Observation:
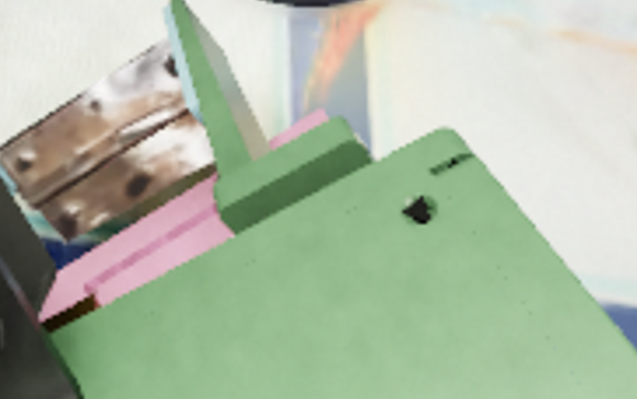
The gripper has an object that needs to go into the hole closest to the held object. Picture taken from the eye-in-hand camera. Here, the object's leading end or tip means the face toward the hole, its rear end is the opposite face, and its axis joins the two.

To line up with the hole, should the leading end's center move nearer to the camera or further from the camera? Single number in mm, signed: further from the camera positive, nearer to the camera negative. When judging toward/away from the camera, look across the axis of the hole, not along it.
-8
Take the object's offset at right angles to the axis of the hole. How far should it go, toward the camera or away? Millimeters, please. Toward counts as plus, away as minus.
+8 mm
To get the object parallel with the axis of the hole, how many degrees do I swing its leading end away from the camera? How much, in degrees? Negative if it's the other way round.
1
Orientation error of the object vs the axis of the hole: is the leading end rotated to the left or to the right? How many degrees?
1° left
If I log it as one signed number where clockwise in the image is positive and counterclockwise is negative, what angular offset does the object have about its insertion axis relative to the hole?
4°
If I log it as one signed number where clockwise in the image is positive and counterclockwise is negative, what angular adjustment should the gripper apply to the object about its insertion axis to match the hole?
-4°
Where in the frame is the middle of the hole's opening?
(187, 225)
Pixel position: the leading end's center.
(159, 191)
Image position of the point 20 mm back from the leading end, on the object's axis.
(122, 140)
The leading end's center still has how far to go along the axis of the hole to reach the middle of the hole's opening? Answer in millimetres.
10 mm
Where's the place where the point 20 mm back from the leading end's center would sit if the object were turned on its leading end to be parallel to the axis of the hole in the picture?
(121, 141)
